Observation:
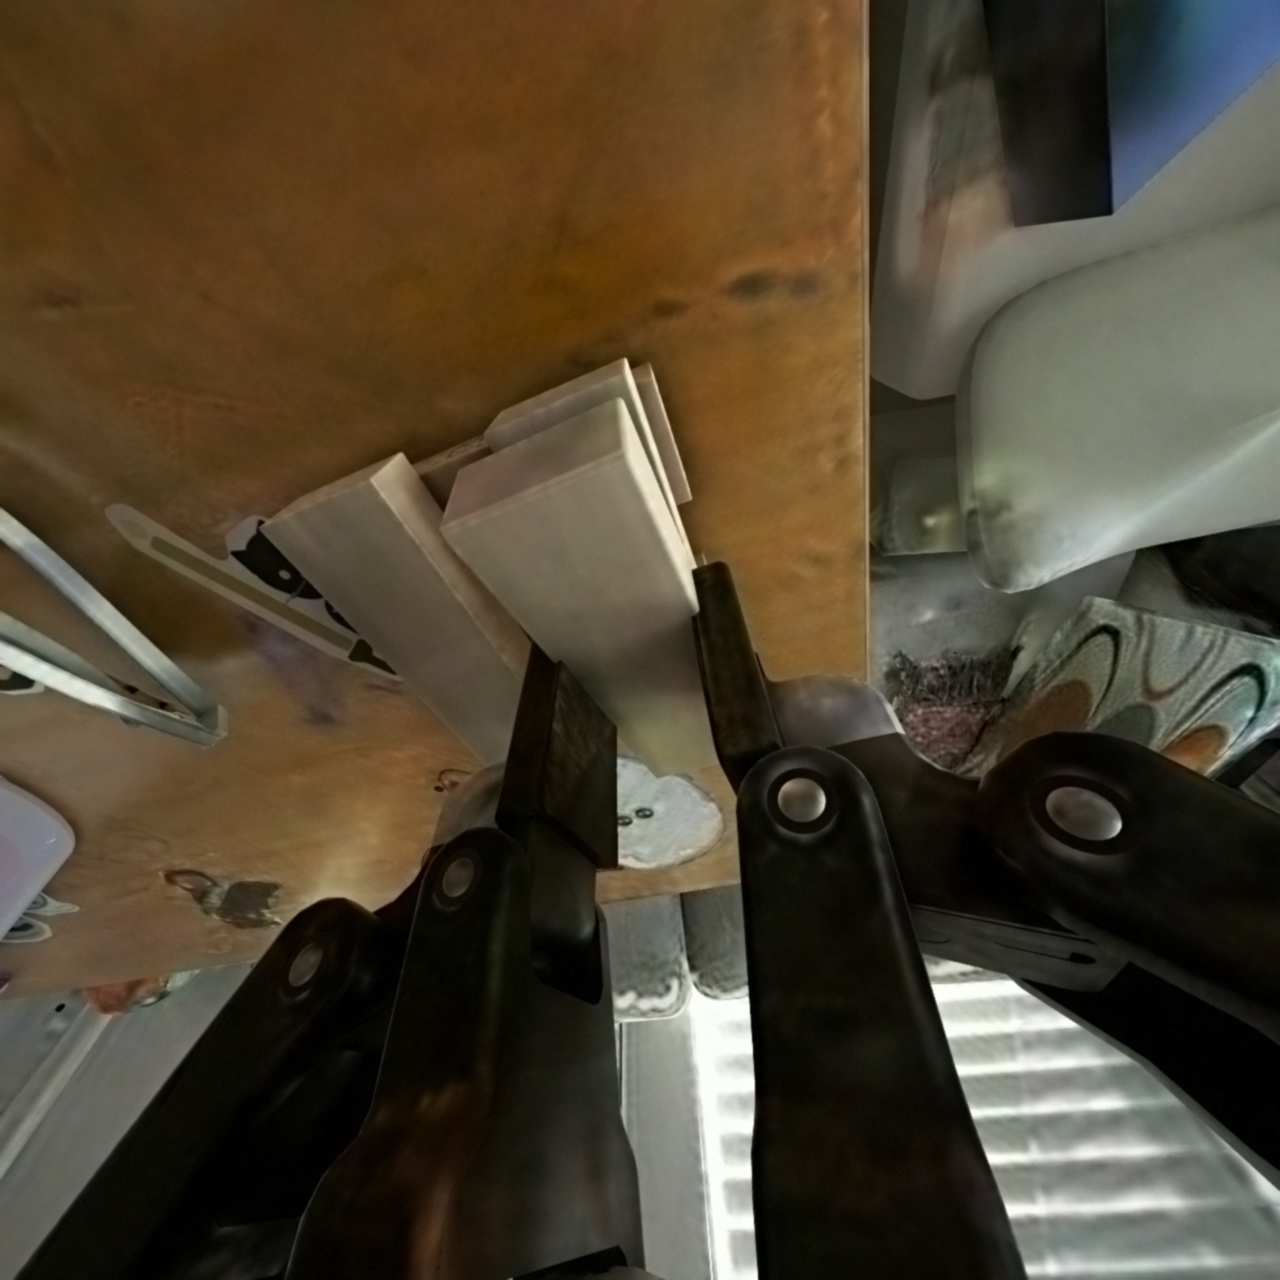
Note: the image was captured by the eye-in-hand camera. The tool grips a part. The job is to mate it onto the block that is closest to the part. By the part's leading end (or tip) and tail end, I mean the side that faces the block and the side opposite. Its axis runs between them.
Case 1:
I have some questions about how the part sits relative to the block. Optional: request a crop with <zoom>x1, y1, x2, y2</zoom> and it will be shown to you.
<zoom>390, 180, 1000, 790</zoom>
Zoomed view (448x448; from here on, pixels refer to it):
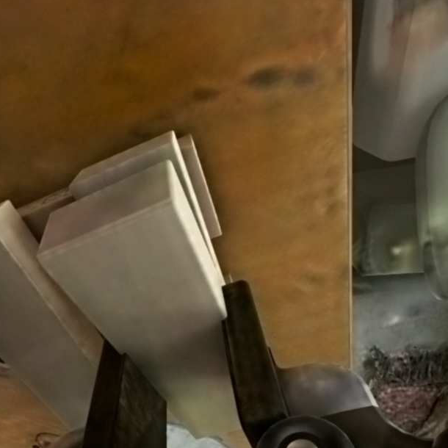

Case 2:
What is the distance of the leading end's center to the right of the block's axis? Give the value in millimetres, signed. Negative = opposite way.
+1

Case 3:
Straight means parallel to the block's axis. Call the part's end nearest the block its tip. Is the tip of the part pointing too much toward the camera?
Yes

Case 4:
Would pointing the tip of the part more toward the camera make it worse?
Yes

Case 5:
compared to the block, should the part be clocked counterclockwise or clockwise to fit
clockwise

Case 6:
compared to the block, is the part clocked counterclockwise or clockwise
counterclockwise

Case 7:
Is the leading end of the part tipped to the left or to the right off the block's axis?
left

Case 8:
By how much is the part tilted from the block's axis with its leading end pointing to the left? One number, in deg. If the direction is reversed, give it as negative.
+3.0
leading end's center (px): [184, 318]
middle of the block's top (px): [181, 305]
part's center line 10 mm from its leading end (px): [187, 349]
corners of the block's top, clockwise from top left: [64, 185], [174, 138], [257, 383], [185, 402]
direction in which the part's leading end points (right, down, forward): [-0.08, -0.75, 0.66]
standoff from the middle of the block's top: 7 mm
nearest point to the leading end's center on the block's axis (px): [182, 321]
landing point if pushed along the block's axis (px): [183, 303]
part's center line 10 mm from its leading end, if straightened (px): [185, 344]
